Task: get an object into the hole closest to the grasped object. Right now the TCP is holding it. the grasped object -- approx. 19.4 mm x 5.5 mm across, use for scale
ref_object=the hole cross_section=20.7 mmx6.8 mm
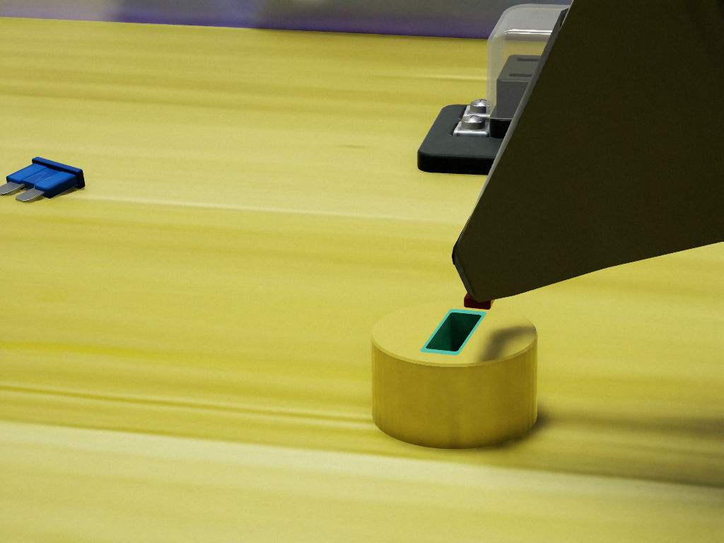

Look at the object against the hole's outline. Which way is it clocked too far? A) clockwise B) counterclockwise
B
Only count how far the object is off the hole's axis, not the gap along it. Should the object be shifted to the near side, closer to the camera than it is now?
No
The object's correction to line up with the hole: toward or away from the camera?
Away
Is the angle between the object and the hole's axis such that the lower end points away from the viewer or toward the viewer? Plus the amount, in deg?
0 deg
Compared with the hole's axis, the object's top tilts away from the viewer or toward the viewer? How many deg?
0 deg
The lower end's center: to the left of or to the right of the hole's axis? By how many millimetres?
6 mm right
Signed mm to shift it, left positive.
6 mm
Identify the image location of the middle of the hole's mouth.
(454, 331)
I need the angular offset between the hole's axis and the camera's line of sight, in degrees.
68
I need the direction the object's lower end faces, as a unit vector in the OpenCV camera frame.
[-0.01, 0.94, 0.35]
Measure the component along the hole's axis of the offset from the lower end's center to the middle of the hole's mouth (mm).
12
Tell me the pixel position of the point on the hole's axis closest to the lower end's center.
(454, 279)
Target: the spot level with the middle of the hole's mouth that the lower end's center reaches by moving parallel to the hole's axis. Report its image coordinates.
(485, 345)
